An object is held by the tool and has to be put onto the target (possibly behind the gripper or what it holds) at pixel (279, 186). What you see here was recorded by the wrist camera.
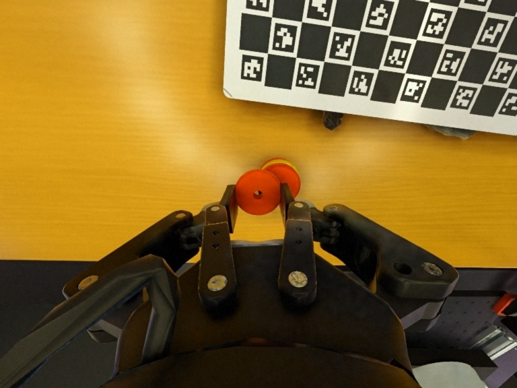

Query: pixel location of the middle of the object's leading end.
(258, 190)

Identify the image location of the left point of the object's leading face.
(235, 193)

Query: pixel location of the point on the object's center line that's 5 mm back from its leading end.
(258, 193)

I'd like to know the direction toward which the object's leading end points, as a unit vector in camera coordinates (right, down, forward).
[0.00, -0.42, 0.91]

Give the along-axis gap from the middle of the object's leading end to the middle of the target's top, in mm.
7.8

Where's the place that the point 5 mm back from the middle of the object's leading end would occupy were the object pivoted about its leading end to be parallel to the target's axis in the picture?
(258, 193)

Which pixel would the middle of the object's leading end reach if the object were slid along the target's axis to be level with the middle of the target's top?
(258, 186)

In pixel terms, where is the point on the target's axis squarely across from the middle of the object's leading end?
(279, 190)
